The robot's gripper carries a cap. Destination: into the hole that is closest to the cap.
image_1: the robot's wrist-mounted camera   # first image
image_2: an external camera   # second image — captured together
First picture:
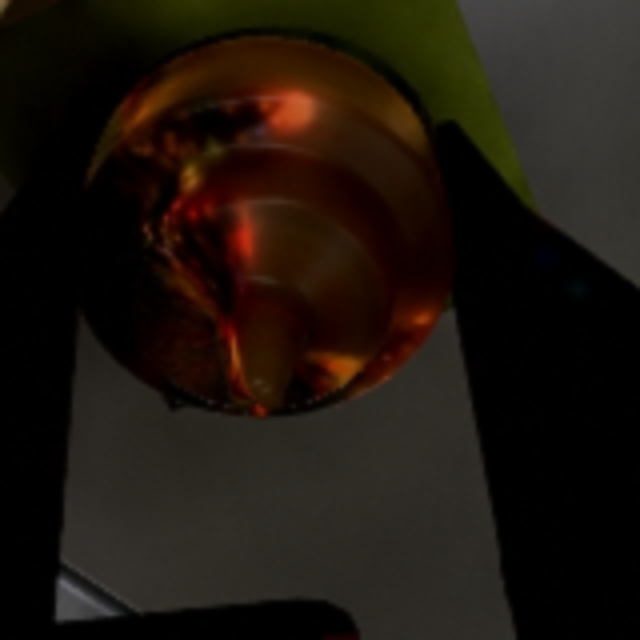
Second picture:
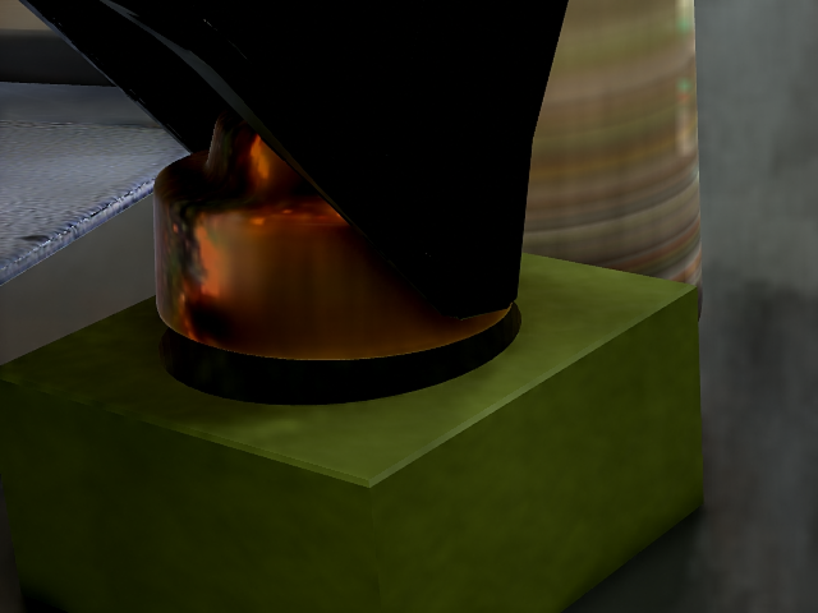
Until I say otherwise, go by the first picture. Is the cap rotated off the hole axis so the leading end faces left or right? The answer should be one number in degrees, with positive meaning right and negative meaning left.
1
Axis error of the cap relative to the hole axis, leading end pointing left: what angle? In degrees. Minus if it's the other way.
-1
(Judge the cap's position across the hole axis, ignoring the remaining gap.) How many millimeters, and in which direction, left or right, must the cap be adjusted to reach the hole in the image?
1.2 mm, right
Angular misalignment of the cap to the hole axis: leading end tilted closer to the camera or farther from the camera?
Farther
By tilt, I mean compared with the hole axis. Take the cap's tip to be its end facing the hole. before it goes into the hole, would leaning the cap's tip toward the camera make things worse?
no
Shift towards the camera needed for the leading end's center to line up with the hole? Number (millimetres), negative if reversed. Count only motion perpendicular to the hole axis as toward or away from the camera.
-0.3
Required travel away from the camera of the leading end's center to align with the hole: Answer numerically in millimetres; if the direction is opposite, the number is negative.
0.3
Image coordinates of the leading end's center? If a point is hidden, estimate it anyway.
(265, 197)
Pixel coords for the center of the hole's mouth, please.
(272, 183)
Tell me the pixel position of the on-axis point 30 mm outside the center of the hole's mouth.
(275, 300)
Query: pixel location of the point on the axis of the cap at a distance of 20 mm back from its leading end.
(264, 265)
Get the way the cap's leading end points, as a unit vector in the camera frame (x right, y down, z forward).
[-0.05, -0.38, 0.92]
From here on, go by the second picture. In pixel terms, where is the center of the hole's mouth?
(339, 329)
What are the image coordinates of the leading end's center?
(335, 301)
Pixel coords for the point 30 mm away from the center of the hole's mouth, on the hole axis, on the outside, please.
(321, 151)
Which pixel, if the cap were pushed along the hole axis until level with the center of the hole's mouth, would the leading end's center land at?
(338, 327)
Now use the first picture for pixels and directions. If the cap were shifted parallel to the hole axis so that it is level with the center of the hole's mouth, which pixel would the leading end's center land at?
(265, 182)
